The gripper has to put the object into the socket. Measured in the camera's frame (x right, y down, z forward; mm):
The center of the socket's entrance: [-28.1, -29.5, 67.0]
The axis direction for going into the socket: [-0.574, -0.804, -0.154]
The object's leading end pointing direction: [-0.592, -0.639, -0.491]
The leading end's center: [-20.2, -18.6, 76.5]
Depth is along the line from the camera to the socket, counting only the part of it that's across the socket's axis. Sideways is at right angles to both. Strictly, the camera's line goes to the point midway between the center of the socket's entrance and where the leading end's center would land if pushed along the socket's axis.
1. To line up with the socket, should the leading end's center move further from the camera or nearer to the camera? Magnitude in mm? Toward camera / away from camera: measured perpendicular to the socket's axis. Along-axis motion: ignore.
7.3 mm nearer

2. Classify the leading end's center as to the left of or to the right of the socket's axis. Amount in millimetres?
0.6 mm right

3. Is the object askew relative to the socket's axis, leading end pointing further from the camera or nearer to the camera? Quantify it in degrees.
20° nearer

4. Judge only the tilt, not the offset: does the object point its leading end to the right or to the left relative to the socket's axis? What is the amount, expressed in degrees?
8° left
